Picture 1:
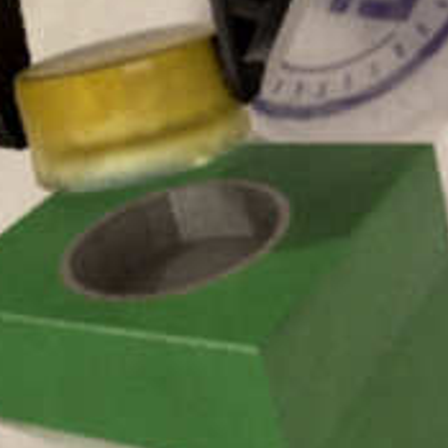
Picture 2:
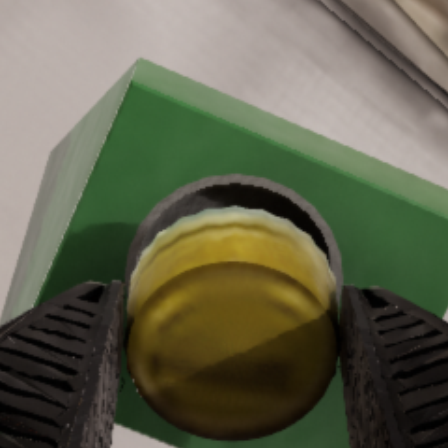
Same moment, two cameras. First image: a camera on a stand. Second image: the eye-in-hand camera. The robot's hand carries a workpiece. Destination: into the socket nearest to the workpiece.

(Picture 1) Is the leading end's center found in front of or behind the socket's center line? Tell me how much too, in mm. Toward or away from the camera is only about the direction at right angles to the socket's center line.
in front, 1.7 mm

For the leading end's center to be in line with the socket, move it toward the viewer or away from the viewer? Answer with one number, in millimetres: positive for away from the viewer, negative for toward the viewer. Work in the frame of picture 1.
+1.7

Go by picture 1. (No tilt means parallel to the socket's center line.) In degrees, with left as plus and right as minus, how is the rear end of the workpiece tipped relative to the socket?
-3°

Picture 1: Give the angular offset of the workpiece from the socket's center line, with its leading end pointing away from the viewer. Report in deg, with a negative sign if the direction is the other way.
-8
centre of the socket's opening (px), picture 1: [173, 235]
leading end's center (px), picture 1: [145, 154]
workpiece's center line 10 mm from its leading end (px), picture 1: [126, 78]
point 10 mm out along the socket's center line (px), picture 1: [153, 168]
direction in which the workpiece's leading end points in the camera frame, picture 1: [0.24, 0.94, 0.24]
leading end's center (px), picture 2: [232, 299]
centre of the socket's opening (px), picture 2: [234, 279]
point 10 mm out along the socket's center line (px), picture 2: [234, 304]
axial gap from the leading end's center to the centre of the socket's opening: 12.8 mm
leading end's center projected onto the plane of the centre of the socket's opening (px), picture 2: [233, 267]
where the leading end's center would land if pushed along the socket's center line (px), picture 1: [172, 242]

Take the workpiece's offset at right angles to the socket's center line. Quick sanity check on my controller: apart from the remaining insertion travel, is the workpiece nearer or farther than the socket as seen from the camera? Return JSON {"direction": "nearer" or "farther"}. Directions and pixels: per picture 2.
{"direction": "nearer"}
